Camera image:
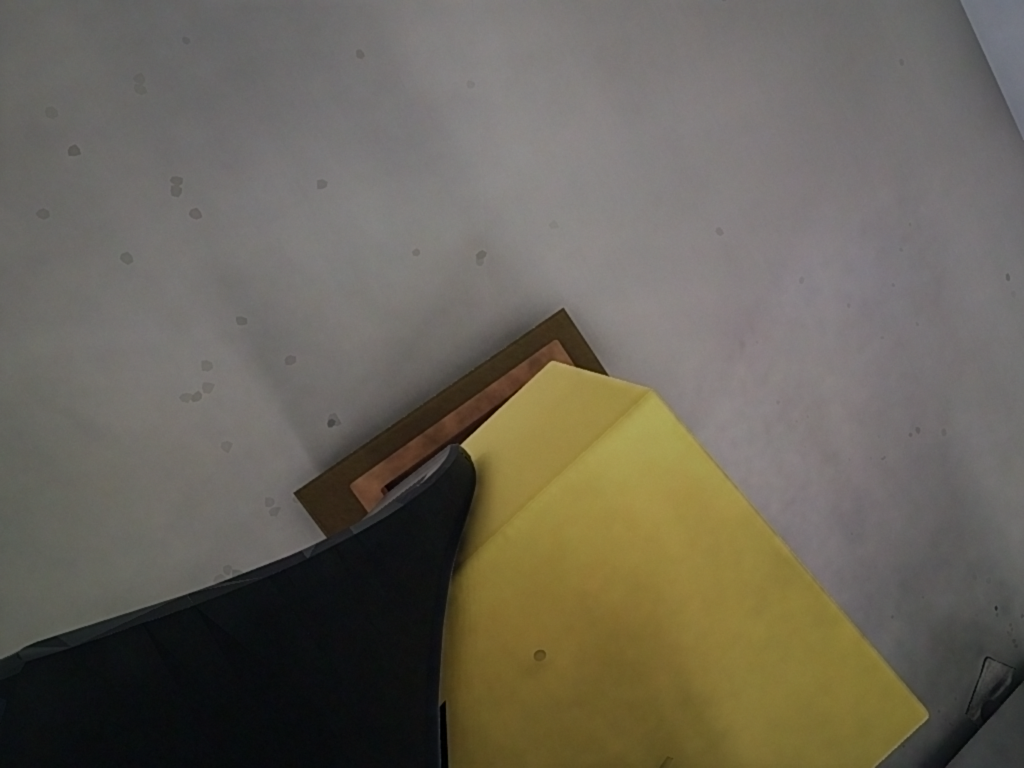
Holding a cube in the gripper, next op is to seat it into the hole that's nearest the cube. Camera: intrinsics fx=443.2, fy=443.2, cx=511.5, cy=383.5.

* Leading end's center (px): [543, 527]
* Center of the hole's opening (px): [529, 509]
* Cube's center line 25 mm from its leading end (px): [565, 582]
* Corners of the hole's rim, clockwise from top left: [379, 489], [552, 364], [661, 526], [505, 662]
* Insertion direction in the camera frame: [-0.21, 0.05, 0.98]
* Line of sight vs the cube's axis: 26 degrees
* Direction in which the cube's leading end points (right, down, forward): [-0.10, -0.11, 0.99]
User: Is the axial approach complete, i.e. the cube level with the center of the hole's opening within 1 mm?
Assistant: No
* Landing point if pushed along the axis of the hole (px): [526, 511]
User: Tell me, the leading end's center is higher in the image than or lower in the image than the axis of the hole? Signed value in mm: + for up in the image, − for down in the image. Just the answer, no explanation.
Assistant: -0.5
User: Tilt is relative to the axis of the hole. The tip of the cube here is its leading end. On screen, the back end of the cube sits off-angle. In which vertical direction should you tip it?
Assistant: Up
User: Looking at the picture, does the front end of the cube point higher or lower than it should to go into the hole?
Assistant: higher
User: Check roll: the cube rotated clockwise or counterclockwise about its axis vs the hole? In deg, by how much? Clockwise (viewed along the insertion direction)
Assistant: 8 degrees counterclockwise
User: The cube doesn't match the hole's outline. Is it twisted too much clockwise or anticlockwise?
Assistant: anticlockwise
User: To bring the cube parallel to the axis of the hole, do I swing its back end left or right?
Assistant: Right
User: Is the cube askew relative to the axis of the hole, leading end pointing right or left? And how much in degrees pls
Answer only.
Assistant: 6 degrees right
